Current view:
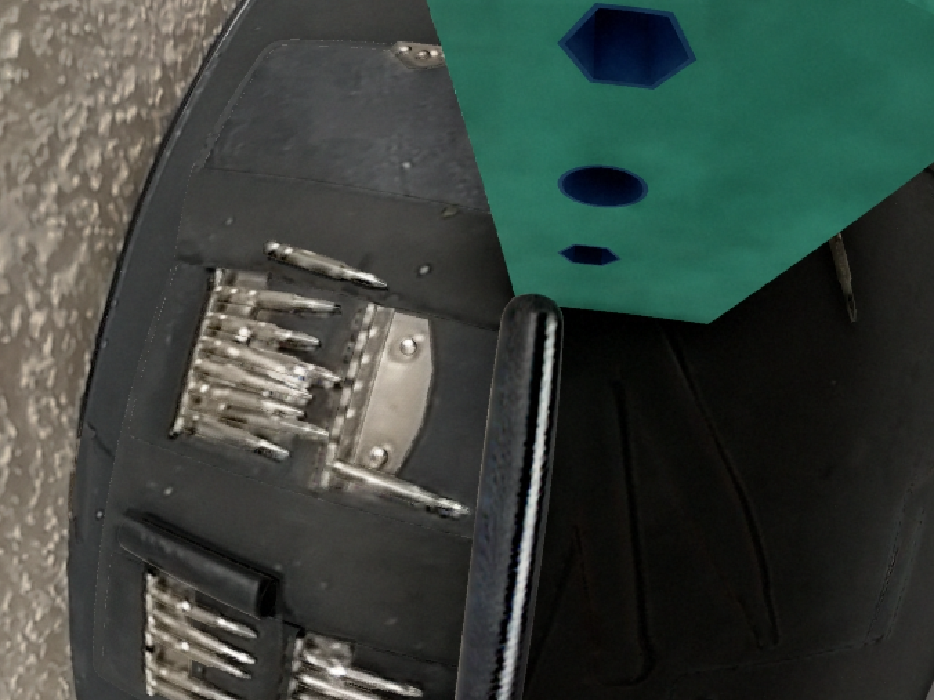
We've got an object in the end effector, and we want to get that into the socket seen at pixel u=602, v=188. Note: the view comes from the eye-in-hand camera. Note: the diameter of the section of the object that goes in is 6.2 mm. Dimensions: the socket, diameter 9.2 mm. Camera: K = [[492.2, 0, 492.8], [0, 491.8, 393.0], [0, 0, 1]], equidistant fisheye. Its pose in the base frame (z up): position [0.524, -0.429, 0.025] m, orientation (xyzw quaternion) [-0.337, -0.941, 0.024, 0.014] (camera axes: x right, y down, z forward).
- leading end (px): (535, 292)
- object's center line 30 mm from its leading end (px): (499, 618)
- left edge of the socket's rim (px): (561, 184)
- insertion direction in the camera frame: [0.12, -0.99, 0.06]
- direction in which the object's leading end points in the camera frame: [0.10, -0.99, -0.04]
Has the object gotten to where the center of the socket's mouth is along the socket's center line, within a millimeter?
no
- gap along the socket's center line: 15.8 mm
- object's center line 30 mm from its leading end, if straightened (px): (495, 631)
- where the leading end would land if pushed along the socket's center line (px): (550, 139)
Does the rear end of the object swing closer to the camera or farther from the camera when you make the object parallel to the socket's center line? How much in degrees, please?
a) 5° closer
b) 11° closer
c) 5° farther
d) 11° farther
a
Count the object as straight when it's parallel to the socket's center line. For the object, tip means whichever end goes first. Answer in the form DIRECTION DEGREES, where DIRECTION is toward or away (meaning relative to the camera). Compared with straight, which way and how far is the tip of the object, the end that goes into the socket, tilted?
toward 5
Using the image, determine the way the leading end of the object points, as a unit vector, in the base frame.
[-0.71, -0.70, 0.09]
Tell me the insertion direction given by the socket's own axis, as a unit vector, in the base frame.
[-0.72, -0.69, 0.00]
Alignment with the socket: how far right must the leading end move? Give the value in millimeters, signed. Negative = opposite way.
5.8
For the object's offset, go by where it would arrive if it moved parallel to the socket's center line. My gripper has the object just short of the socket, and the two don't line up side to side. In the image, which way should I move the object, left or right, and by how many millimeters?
Right, 5.8 mm
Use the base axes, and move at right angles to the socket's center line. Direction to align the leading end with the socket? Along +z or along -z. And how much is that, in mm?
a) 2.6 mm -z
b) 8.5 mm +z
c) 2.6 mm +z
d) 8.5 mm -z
d
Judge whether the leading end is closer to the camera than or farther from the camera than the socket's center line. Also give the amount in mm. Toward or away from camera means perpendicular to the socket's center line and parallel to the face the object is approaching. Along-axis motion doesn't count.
closer, 9.4 mm
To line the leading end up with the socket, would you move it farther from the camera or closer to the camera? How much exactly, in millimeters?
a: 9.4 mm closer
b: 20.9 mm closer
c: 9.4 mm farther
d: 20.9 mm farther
c
